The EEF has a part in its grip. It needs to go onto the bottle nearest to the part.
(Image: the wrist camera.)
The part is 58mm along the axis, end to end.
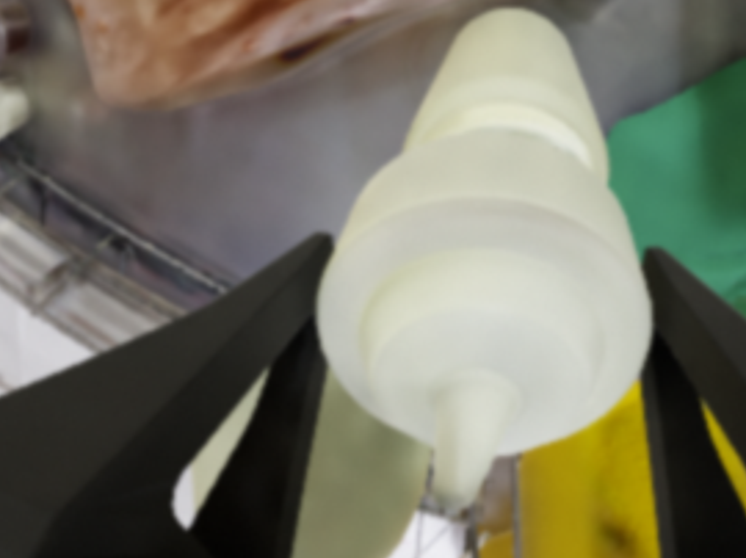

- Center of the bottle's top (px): (502, 222)
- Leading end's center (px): (487, 265)
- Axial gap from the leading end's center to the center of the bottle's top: 31.7 mm
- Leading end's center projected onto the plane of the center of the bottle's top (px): (494, 193)
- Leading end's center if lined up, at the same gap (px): (498, 298)
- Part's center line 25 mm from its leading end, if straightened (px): (480, 350)

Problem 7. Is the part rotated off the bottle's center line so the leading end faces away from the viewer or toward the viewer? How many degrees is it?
0°

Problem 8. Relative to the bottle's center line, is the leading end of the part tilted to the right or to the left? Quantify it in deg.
0°

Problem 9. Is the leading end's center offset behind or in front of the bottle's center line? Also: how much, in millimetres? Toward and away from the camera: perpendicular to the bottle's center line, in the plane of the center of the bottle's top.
In front, 7.4 mm
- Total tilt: 1°
